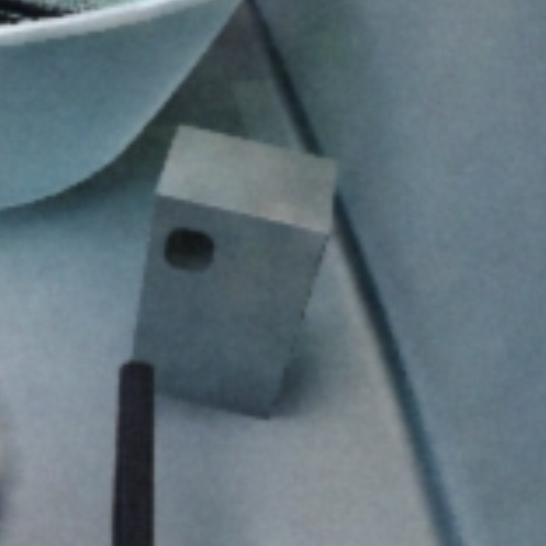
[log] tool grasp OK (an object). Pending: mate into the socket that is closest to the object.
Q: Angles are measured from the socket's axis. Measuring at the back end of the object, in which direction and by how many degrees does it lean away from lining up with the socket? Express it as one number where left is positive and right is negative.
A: -13°
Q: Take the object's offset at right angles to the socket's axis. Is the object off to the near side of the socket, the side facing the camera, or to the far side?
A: far
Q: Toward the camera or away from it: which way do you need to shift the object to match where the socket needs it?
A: Toward
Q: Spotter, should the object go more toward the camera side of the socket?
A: Yes
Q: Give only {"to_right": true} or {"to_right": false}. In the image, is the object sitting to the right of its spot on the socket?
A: {"to_right": false}
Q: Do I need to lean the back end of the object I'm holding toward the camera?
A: Yes.
